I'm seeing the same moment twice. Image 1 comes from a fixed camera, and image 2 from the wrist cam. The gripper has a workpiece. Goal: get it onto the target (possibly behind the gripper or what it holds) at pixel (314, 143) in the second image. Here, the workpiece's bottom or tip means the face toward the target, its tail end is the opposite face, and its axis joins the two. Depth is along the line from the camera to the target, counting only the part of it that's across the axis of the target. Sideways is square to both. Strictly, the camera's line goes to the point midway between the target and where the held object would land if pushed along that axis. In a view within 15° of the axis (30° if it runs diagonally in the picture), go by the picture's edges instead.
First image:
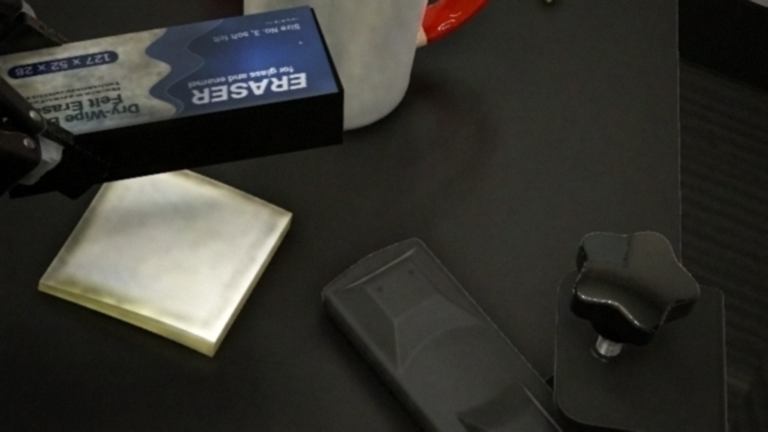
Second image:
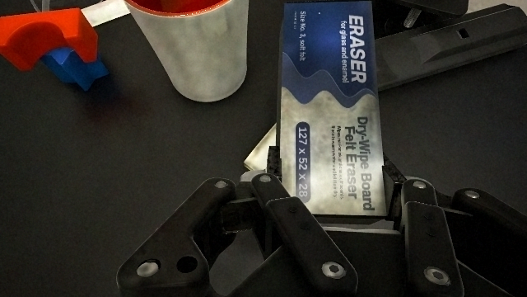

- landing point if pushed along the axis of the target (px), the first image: (160, 236)
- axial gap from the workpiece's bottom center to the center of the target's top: 66.6 mm
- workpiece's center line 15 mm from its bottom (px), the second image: (322, 107)
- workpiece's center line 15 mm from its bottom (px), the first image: (163, 96)
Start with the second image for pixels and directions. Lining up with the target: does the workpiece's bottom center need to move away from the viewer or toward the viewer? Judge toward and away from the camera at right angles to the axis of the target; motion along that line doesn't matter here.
away
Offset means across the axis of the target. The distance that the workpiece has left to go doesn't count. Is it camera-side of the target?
Yes.
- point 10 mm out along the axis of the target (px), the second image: (316, 138)
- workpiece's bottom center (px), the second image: (319, 118)
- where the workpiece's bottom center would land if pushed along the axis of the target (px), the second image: (305, 156)
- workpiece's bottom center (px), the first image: (166, 124)
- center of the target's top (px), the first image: (194, 248)
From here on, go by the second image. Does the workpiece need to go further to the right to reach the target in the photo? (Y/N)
Y
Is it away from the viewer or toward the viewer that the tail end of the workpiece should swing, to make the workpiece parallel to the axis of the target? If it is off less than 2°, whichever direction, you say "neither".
away
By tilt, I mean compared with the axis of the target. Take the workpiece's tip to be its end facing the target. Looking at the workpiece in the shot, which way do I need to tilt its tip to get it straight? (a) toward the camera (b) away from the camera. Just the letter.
a
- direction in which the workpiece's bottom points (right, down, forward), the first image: [0.01, 0.70, 0.72]
